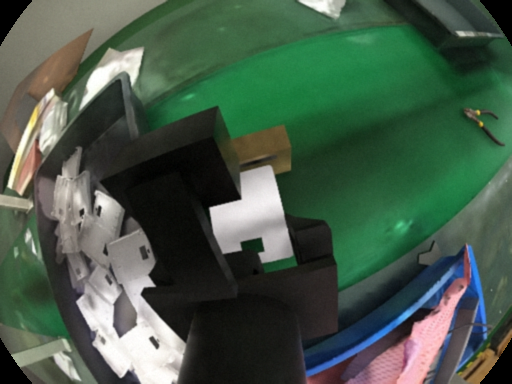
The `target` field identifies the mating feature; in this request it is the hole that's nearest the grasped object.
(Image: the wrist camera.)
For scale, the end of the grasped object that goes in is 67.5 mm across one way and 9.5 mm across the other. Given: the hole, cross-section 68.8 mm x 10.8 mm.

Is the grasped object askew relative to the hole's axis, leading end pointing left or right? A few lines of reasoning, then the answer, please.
Leading end at (238, 174)
50 mm back along its center line: (248, 224)
If it were straight, that would be at (250, 224)
The difference has a component of 1.4 px left
At about 1.08 px/mm, that's 1.4 / 1.08 = 1.3 mm
Its tail end leans asin(1.3 / 50) = 1° that way, so its leading end points right
So: right

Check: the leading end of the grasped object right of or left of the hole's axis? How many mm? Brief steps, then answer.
Leading end at (238, 174), hole at (237, 167)
Gap along the axis ≈ 7.9 mm
Pushed straight in, it lands at (237, 167)
Its miss has a component of 0.6 px left
Scale that way ≈ 1.01 px/mm
Offset = 0.6 / 1.01 = 0.6 mm
So: 0.6 mm left

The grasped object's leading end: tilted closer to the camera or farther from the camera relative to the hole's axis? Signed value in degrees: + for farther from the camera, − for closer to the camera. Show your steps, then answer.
If it were straight, the grasped object would be seen about 74° from end-on
It's seen about 67° from end-on
Its tail end leans 74 - 67 = 7° closer to the camera, so its leading end points farther from the camera
So: +7
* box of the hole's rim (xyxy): [204, 156, 271, 177]
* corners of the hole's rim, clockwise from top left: (204, 175), (270, 156), (271, 159), (208, 177)
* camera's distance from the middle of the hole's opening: 20.3 cm
